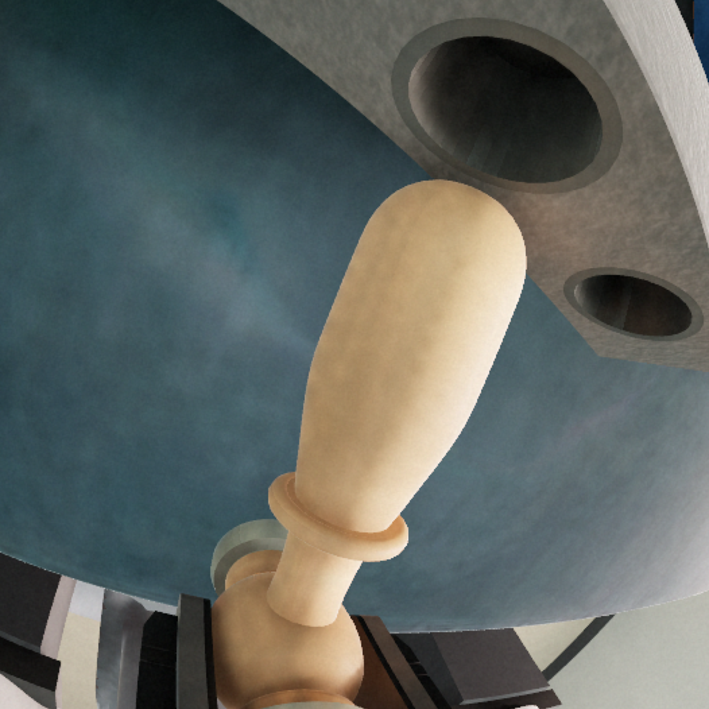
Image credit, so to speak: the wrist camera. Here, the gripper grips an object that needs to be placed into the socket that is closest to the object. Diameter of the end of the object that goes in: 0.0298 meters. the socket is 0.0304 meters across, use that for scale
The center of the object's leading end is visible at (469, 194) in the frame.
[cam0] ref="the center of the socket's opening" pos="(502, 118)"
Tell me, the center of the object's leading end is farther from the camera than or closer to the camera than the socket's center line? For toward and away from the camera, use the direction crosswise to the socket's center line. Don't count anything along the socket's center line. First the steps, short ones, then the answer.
Leading end at (469, 194), socket at (502, 118)
Gap along the axis ≈ 3.4 mm
Pushed straight in, it lands at (475, 180)
Its miss has a component of 66.6 px farther from the camera
Scale that way ≈ 3.56 px/mm
Offset = 66.6 / 3.56 = 18.7 mm
=> Farther
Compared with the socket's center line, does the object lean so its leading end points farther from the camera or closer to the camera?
Closer
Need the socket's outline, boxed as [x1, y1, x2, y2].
[408, 36, 602, 183]
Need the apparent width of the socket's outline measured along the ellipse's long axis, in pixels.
202
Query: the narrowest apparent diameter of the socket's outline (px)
134
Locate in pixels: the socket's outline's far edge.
(480, 170)
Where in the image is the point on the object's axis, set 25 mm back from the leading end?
(418, 319)
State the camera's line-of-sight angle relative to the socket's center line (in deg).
47
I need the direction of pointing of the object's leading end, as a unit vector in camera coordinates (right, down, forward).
[0.38, -0.92, -0.03]
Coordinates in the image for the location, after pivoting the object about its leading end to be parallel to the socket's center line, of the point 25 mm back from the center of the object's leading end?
(419, 313)
